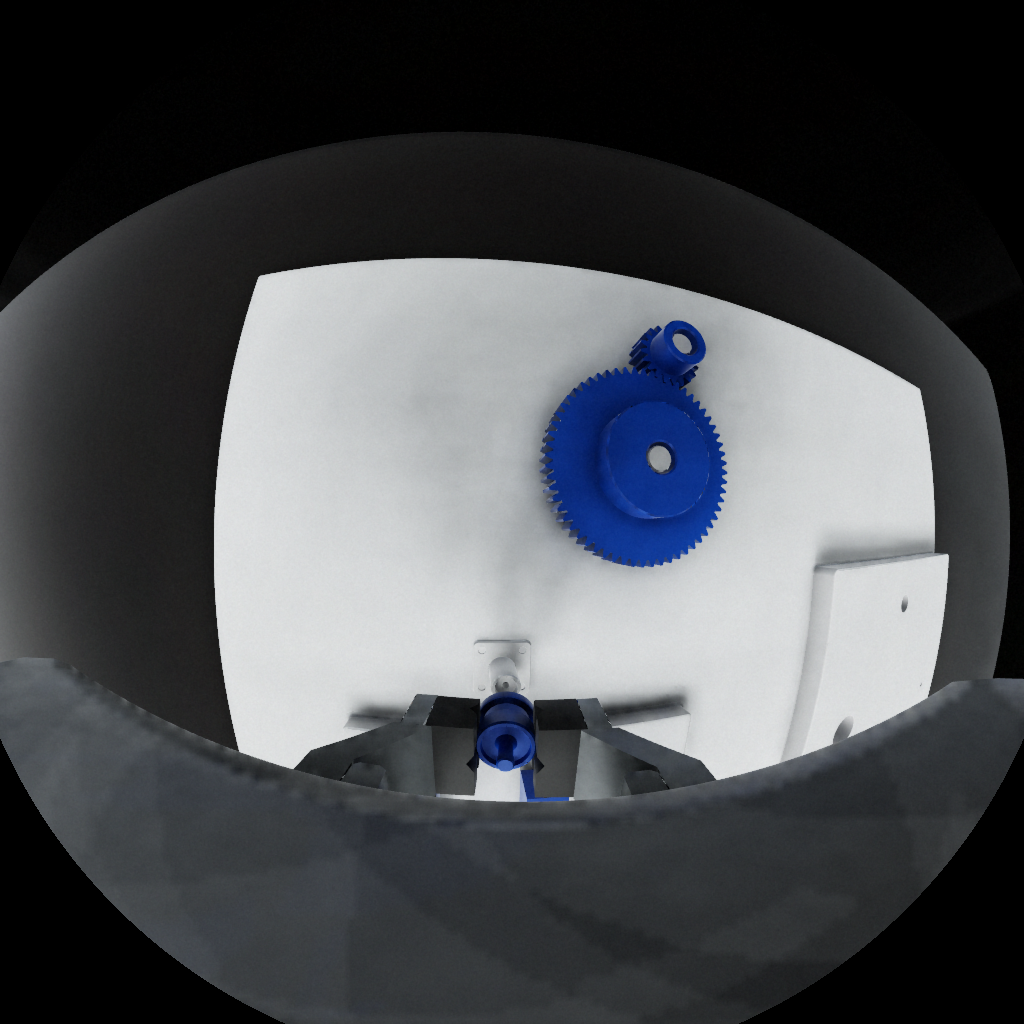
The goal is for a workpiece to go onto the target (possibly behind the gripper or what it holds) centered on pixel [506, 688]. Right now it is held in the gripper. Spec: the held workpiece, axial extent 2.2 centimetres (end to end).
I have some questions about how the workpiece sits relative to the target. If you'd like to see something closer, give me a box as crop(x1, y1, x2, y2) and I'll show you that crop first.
crop(440, 650, 580, 790)
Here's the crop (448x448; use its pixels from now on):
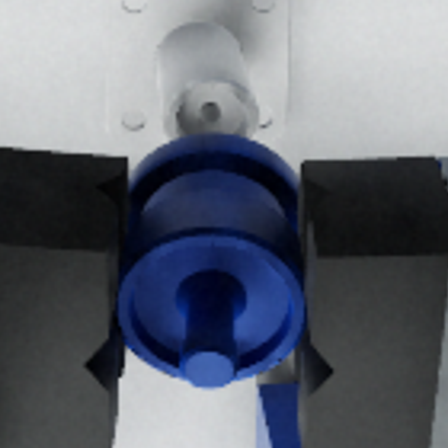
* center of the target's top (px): (212, 122)
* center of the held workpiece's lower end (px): (213, 210)
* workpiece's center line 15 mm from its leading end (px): (210, 311)
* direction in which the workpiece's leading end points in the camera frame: [0.00, 0.03, 1.00]
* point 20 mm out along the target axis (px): (237, 231)
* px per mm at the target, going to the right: 11.8
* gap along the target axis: 10 mm
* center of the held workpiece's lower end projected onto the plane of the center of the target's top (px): (203, 160)

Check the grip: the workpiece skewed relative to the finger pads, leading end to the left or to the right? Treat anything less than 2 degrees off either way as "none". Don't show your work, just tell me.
none

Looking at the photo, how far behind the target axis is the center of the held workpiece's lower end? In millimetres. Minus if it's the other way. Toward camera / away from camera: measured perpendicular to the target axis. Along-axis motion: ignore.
3

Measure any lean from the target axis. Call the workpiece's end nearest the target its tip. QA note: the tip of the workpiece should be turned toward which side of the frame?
Left

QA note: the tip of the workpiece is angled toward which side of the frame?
Right
